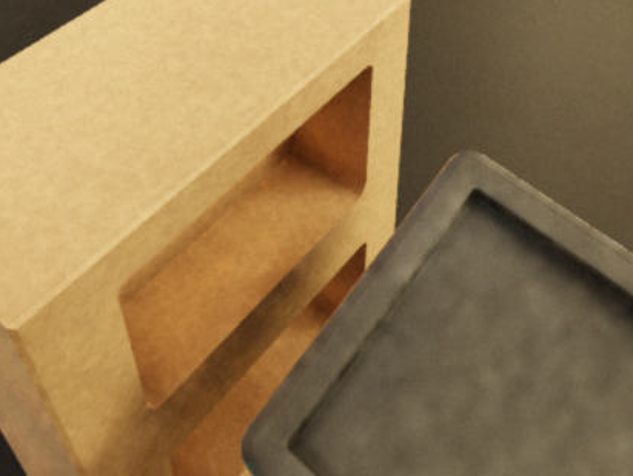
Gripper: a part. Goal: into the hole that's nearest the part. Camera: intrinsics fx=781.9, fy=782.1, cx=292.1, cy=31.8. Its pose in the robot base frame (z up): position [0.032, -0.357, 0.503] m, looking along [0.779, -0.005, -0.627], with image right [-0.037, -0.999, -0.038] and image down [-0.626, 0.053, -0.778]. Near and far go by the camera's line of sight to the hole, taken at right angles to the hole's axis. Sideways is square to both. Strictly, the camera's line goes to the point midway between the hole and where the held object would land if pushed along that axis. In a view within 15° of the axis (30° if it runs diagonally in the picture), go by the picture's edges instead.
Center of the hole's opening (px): (266, 230)
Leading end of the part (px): (362, 308)
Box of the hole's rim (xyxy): [111, 61, 372, 415]
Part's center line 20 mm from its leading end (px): (482, 405)
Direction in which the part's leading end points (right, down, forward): [-0.75, -0.49, 0.44]
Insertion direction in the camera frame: [-0.76, -0.38, 0.52]
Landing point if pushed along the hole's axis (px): (283, 253)
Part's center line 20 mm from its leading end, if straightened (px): (486, 395)
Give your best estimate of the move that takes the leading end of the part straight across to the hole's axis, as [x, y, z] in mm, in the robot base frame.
[-2.3, 2.1, 8.9]
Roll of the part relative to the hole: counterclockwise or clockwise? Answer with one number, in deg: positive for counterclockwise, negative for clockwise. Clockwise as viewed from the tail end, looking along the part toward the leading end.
20
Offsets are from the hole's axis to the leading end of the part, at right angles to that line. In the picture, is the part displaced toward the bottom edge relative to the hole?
Yes
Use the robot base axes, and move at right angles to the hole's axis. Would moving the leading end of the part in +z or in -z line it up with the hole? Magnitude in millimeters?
+z, 8.9 mm
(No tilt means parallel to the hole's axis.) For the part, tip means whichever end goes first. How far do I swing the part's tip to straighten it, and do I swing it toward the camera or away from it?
6°, away from the camera
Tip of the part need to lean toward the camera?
No
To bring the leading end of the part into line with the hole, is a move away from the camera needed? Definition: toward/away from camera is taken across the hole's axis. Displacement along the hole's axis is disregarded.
No
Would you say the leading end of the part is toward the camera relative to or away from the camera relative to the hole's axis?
Away
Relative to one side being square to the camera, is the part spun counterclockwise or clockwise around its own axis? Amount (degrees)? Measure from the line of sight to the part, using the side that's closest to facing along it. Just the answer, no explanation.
Clockwise, 6 degrees
